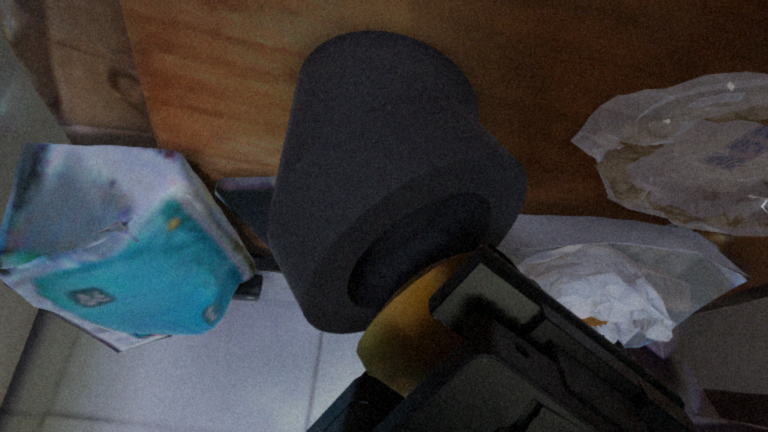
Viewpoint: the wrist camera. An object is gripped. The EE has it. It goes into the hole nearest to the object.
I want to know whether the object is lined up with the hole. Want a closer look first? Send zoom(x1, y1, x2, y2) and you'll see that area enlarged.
zoom(240, 100, 520, 380)
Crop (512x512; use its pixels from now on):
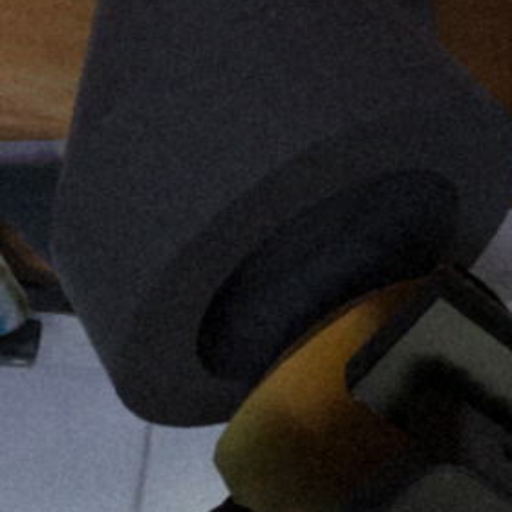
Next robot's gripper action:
Swing the object's back end 6 degrees left and 4 degrees toward the camera, pivoting on its leading end. Shift the object 12.0 mm right and 8.5 mm toward the camera. Then slide it straight in.
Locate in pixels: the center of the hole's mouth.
(333, 283)
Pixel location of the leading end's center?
(322, 364)
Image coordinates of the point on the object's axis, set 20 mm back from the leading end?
(383, 435)
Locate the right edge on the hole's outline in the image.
(460, 194)
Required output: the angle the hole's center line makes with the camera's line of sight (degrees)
65 degrees
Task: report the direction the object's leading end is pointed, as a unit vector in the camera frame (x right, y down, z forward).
[-0.60, -0.66, 0.46]
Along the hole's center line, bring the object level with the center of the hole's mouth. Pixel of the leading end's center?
(298, 327)
